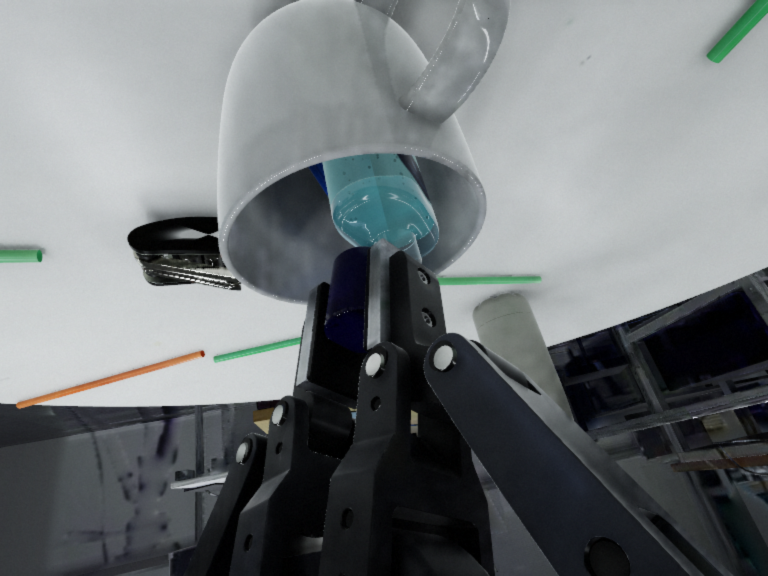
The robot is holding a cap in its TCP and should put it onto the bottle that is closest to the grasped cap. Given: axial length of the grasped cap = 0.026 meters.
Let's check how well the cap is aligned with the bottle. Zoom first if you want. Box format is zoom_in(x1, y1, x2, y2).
zoom_in(260, 190, 460, 390)
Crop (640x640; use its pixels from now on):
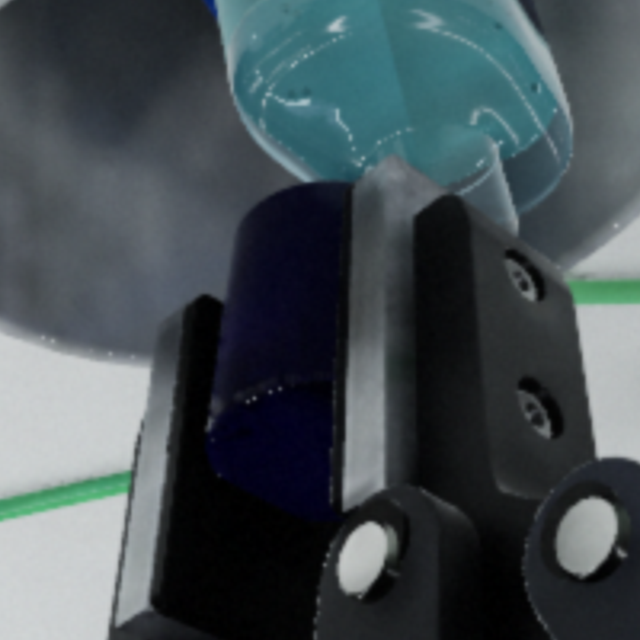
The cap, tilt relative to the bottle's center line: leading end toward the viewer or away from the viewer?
away
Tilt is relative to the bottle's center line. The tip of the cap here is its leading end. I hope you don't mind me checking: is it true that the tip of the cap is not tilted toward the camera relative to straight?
Yes
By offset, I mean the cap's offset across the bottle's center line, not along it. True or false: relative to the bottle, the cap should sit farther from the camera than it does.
True
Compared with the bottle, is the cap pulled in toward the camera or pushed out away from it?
Pulled in
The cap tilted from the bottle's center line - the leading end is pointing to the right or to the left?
right
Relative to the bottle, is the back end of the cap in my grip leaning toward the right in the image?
No
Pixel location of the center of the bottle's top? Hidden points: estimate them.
(428, 168)
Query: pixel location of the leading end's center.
(337, 256)
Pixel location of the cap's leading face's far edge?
(350, 324)
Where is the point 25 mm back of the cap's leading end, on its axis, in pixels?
(329, 447)
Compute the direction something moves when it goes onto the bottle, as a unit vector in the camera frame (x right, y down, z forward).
[-0.19, -0.88, 0.44]
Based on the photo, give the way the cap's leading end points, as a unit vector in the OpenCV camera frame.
[0.00, -0.75, 0.67]
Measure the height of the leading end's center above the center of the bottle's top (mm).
10 mm
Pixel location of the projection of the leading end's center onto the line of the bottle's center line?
(446, 241)
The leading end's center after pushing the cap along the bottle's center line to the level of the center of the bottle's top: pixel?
(322, 181)
